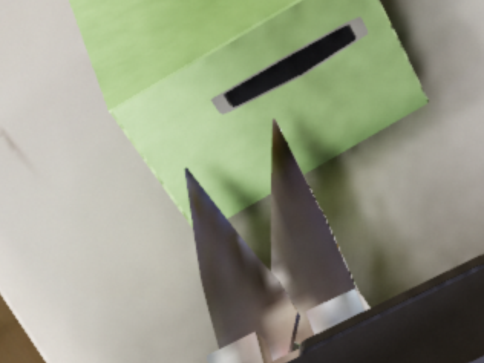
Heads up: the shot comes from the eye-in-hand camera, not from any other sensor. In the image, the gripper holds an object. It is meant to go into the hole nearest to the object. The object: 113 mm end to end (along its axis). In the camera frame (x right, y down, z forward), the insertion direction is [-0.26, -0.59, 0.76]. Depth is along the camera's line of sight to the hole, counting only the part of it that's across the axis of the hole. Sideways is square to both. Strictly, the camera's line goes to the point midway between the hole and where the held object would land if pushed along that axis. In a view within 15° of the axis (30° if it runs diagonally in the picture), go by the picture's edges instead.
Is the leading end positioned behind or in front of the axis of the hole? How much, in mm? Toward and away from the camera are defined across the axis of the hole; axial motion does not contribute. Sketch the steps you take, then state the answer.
Leading end at (230, 143), hole at (290, 67)
Gap along the axis ≈ 8.9 mm
Pushed straight in, it lands at (216, 114)
Its miss has a component of 6.5 px away from the viewer
Scale that way ≈ 4.88 px/mm
Offset = 6.5 / 4.88 = 1.3 mm
Answer: Behind, 1.3 mm
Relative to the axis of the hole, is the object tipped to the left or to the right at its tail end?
Left
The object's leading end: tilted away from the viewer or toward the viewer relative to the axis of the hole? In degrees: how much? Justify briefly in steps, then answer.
If it were straight, the object would be seen about 37° from end-on
It's seen about 44° from end-on
Its tail end leans 44 - 37 = 7° away from the viewer, so its leading end points toward the viewer
Answer: Toward, 7°
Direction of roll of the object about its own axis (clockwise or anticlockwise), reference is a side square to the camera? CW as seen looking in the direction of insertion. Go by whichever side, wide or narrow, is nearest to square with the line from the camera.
Anticlockwise
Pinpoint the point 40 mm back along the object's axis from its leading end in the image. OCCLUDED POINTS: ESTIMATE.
(292, 330)
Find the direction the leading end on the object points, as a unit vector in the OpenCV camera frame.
[-0.22, -0.70, 0.68]
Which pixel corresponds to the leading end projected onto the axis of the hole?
(307, 95)
